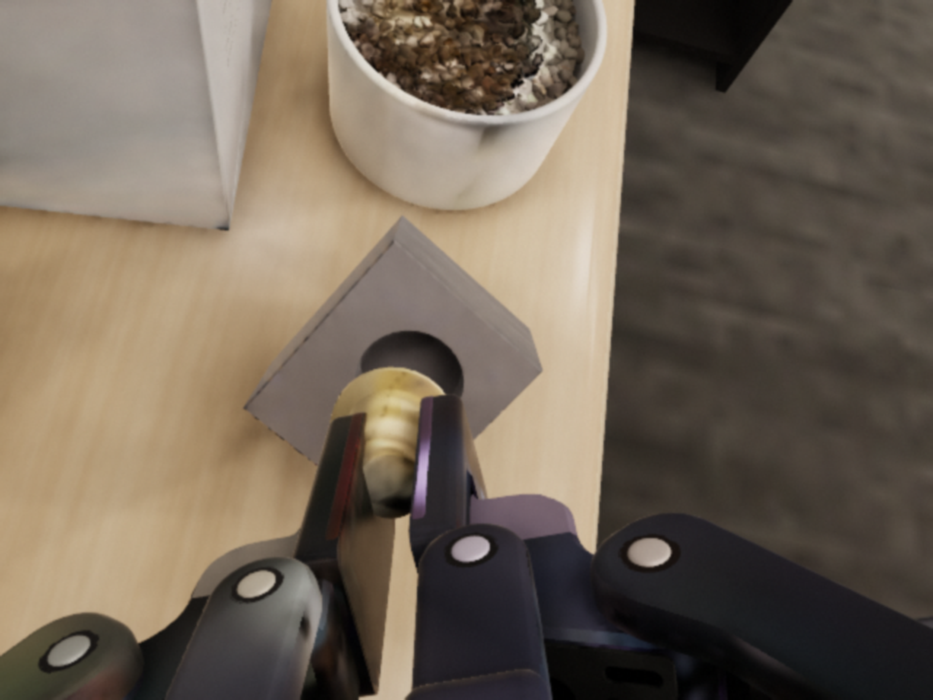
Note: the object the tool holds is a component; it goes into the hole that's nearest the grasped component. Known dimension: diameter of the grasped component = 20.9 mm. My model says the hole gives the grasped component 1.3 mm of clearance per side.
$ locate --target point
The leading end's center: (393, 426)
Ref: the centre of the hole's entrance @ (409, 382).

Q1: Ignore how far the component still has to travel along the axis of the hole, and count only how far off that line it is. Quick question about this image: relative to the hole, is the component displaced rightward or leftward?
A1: It's displaced leftward.
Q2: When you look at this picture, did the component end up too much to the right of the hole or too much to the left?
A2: left
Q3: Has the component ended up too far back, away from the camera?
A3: No
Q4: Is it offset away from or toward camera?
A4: Toward
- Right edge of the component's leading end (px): (455, 435)
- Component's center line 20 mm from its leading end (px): (384, 478)
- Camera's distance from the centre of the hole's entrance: 18.1 cm
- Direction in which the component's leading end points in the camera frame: [-0.02, -0.29, 0.96]
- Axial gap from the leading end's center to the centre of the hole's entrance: 40 mm
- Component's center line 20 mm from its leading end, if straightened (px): (384, 481)
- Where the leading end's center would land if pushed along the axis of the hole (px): (405, 352)
